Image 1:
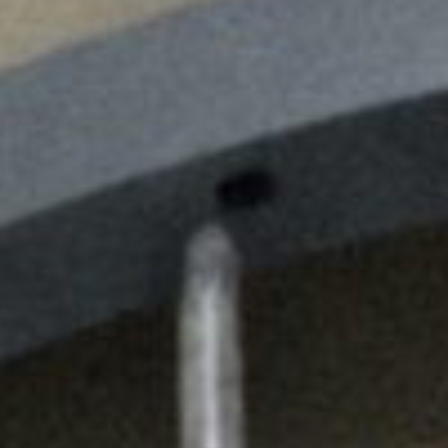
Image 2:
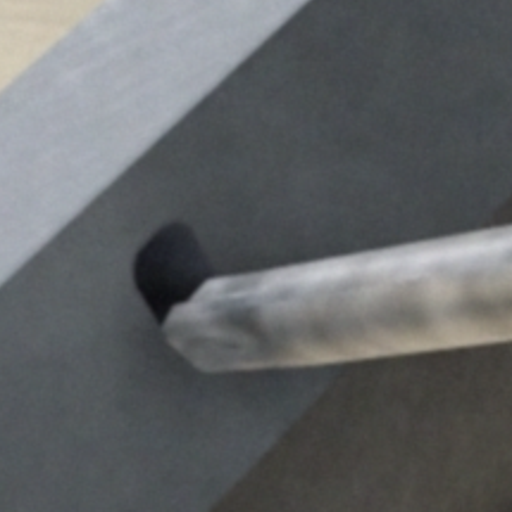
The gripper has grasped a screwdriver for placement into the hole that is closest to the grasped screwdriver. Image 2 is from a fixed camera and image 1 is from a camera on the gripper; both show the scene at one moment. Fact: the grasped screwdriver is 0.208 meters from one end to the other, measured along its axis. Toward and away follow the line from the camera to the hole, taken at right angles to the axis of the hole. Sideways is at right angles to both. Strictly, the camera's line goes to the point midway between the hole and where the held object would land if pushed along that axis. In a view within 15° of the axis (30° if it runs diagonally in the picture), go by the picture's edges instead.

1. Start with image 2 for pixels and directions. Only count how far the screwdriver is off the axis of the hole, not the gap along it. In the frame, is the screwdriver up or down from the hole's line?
It's down from the line in the frame.
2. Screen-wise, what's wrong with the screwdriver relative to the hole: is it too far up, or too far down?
It's too far down on the screen.
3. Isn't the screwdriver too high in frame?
No
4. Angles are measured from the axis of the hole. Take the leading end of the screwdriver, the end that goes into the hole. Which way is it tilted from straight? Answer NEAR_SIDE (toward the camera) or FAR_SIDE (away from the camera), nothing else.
FAR_SIDE
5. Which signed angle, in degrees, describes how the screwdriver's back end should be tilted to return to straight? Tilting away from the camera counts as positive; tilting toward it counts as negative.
+15.2°
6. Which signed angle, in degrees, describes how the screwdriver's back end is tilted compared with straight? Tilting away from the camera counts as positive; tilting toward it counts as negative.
-15.2°
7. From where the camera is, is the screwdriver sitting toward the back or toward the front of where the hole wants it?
front
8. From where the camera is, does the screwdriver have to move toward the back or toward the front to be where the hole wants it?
back
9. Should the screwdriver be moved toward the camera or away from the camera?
away from the camera
